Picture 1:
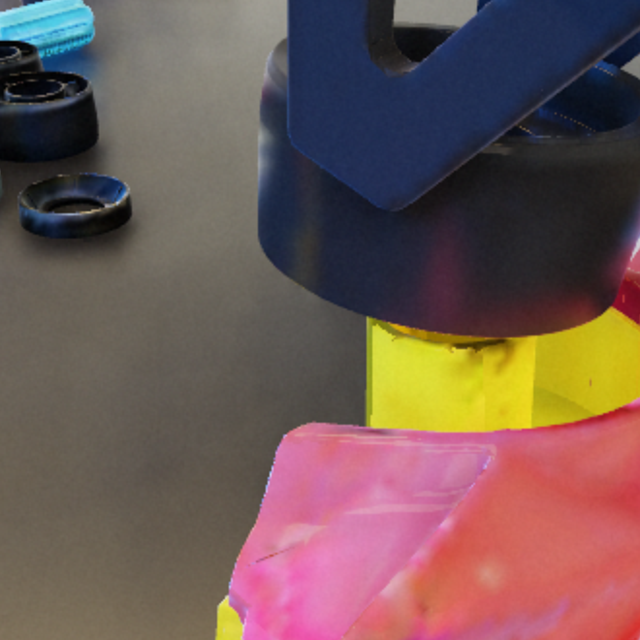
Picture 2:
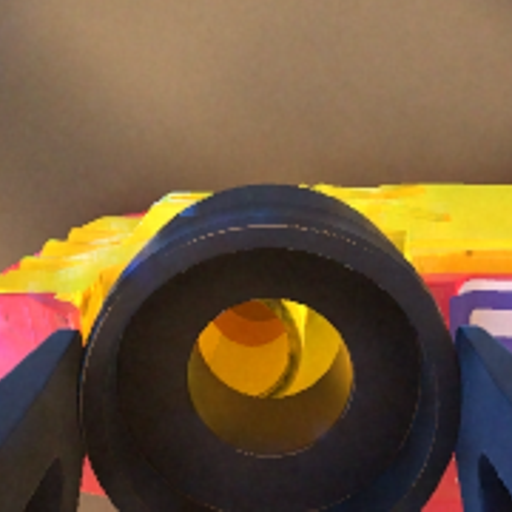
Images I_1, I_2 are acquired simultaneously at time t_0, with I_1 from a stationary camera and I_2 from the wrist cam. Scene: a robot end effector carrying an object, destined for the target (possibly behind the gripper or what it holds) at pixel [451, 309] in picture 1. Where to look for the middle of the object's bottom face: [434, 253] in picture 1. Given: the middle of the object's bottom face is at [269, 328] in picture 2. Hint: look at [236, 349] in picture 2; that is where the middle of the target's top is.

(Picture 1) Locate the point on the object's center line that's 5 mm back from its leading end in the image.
[441, 216]
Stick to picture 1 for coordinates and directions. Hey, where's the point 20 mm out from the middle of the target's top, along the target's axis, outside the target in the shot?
[456, 152]
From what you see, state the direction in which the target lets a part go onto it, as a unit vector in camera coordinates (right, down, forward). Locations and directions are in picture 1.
[0.05, 0.92, 0.38]
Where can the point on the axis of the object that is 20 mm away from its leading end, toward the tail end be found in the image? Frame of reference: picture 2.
[269, 396]
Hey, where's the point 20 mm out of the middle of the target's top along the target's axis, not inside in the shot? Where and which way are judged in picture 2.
[220, 400]
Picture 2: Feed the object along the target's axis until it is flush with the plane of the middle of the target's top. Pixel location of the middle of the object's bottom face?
[271, 320]
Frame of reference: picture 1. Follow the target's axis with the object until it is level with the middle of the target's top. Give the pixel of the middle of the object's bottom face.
[434, 285]
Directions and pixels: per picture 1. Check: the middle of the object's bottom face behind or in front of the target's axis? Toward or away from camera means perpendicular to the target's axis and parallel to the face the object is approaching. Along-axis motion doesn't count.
Behind
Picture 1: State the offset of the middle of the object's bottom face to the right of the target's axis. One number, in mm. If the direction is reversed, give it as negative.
-2.2
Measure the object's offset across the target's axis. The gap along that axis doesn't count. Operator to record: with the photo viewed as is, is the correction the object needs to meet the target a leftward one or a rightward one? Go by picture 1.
Rightward
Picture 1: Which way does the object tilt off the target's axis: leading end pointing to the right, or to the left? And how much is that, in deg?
Left, 8°
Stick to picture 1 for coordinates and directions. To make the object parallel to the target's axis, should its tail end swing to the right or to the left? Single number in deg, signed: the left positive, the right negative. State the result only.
+8
